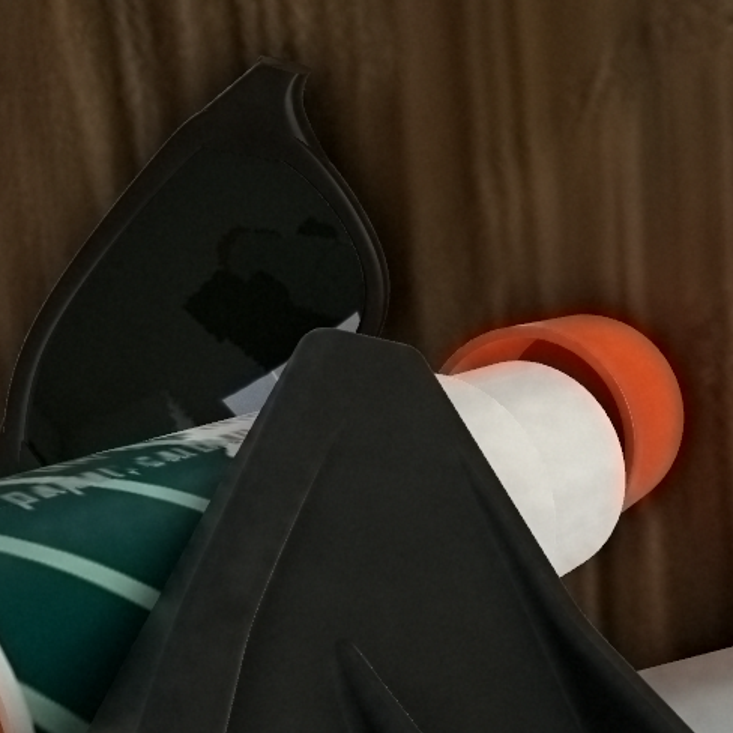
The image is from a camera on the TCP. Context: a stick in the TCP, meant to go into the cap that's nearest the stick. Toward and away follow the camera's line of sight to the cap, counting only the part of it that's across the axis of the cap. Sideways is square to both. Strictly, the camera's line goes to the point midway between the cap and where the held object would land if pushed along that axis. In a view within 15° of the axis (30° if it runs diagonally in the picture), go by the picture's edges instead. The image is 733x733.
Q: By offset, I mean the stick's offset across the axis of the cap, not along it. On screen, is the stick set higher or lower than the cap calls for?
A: lower
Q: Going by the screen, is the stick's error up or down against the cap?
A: The error is down on the screen.
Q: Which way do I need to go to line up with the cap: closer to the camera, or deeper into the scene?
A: Deeper into the scene.
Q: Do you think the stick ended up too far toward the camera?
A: Yes
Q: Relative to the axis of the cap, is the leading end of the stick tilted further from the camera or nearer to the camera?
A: nearer
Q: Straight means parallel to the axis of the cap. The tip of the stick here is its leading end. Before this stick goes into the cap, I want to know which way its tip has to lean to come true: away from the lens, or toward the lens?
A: Away from the lens
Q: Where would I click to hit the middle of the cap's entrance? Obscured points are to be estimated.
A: (524, 440)
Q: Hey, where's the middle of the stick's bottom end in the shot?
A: (524, 469)
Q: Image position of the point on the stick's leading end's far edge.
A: (442, 507)
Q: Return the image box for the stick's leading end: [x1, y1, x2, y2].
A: [431, 361, 625, 575]
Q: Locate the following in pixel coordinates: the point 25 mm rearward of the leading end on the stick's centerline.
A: (398, 524)
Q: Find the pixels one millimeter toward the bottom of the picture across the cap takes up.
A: 8.6
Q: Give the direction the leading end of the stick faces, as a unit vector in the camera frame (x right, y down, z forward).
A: [0.47, -0.14, 0.87]
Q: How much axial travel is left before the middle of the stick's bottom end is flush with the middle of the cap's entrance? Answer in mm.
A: 10.7 mm
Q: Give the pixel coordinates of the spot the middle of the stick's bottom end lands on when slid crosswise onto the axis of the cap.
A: (490, 455)
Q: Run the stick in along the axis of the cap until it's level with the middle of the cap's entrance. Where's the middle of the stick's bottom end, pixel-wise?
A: (557, 453)
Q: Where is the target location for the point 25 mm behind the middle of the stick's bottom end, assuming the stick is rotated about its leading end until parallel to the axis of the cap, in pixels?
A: (428, 516)
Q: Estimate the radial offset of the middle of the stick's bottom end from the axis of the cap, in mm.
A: 4.1 mm
